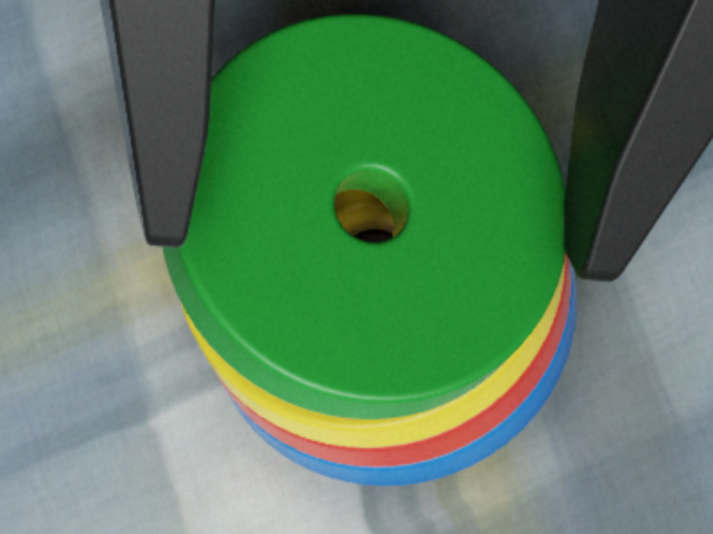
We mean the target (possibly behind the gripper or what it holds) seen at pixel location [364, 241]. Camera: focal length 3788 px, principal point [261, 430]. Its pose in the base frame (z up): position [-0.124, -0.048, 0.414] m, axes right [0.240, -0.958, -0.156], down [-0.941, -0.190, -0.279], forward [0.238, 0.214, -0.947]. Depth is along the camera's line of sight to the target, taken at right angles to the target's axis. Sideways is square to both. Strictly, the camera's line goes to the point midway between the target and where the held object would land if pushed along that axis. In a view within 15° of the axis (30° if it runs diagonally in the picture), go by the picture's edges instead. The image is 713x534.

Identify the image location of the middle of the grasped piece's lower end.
[355, 226]

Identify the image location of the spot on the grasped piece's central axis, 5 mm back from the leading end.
[366, 212]

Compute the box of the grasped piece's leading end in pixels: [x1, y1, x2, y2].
[157, 38, 549, 420]

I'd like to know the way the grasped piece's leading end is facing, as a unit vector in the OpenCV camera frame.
[-0.21, 0.26, 0.94]

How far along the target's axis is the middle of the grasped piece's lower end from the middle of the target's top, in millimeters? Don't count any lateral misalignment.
12.2 mm

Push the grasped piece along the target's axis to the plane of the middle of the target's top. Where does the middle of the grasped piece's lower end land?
[370, 263]

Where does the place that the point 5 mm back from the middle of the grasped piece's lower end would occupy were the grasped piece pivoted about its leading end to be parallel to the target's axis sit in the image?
[349, 211]

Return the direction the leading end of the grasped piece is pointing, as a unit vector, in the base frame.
[-0.07, 0.35, -0.93]

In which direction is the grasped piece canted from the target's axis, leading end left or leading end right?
left

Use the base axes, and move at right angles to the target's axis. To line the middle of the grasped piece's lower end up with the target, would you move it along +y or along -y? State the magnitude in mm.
1.2 mm +y

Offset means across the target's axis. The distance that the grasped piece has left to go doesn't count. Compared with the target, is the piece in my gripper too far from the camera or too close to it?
It's too close to the camera.

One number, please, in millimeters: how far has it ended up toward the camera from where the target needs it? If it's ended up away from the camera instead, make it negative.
+2.6 mm

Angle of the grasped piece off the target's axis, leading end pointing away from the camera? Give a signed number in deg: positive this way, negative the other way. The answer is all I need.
9

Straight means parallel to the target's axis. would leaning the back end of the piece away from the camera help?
yes

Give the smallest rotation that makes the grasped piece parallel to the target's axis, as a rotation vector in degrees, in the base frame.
[-21, -4, 0]
